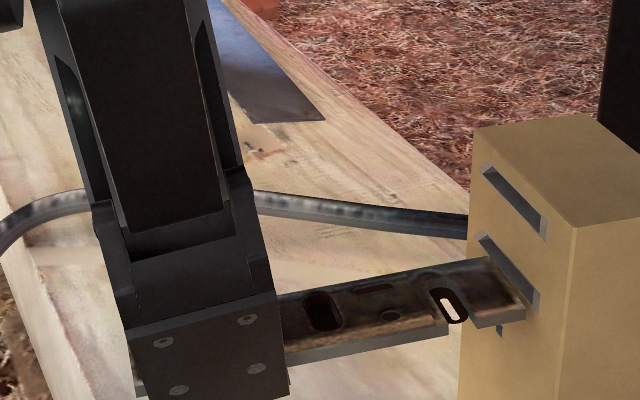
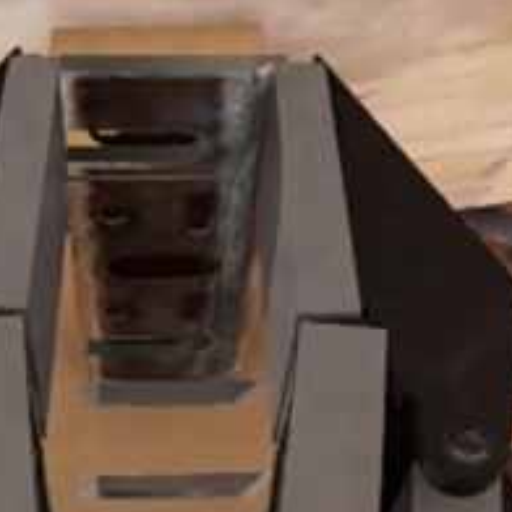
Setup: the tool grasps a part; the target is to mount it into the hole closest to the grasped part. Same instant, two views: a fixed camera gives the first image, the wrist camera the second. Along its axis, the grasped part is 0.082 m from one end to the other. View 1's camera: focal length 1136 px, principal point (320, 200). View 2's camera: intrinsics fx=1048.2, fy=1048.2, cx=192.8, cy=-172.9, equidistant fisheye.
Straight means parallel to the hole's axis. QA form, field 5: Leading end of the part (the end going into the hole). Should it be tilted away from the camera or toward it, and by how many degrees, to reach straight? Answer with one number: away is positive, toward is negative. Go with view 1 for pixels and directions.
5°

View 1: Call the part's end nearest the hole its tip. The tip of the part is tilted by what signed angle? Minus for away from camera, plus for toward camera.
+5°

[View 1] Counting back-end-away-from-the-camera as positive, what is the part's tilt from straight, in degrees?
5 degrees

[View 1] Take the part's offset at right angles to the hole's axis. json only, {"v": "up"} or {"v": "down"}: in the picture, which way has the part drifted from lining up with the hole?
{"v": "down"}
